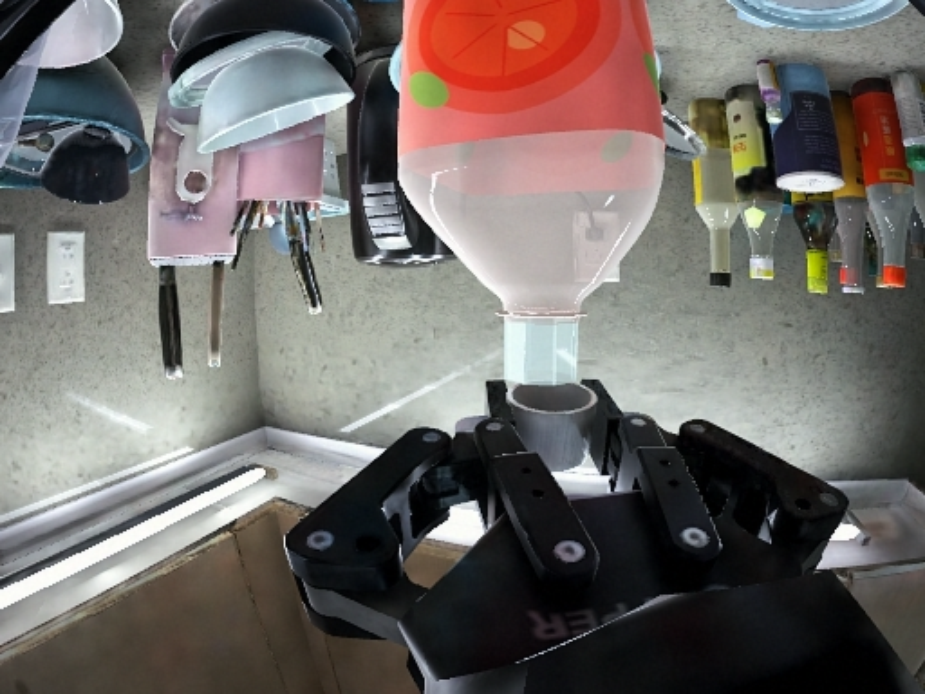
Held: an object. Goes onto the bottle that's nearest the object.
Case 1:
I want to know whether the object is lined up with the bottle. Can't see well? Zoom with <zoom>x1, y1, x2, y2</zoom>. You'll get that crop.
<zoom>460, 310, 650, 500</zoom>
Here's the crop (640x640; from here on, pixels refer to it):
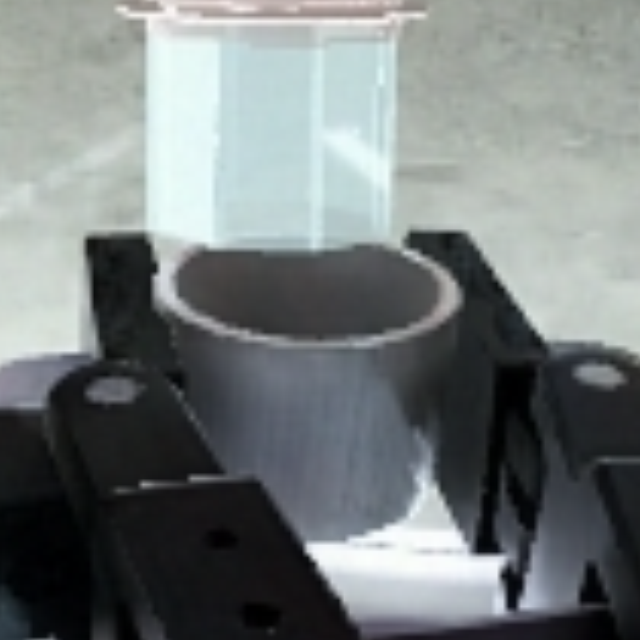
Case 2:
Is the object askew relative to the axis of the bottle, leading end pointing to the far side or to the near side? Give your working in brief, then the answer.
Leading end at (308,281)
20 mm back along its center line: (294,450)
If it were straight, that would be at (300,462)
The difference has a component of 9.8 px to the far side
At about 3.31 px/mm, that's 9.8 / 3.31 = 3.0 mm
Its back end leans asin(3.0 / 20) = 9° that way, so its leading end points to the near side
=> near side
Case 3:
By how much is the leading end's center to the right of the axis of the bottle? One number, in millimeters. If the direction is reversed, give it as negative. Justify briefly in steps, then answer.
Leading end at (308,281), bottle at (268,223)
Gap along the axis ≈ 5.0 mm
Pushed straight on, it lands at (309,234)
Its miss has a component of 41.6 px right
Scale that way ≈ 9.55 px/mm
Offset = 41.6 / 9.55 = 4.4 mm
=> 4.4
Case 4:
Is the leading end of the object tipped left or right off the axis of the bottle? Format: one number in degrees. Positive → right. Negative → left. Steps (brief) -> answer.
Leading end at (308,281)
20 mm back along its center line: (294,450)
If it were straight, that would be at (300,462)
The difference has a component of 6.0 px left
At about 9.24 px/mm, that's 6.0 / 9.24 = 0.6 mm
Its back end leans asin(0.6 / 20) = 2° that way, so its leading end points right
=> 2
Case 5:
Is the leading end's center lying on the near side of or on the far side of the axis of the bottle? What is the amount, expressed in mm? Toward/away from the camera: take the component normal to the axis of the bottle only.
Can't tell exactly from this view: somewhere between 8.0 mm to the near side and 6.0 mm to the far side. A closer look or another angle would help.
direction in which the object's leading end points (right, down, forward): [-0.01, -0.96, -0.29]
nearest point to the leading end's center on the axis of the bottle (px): (267,269)
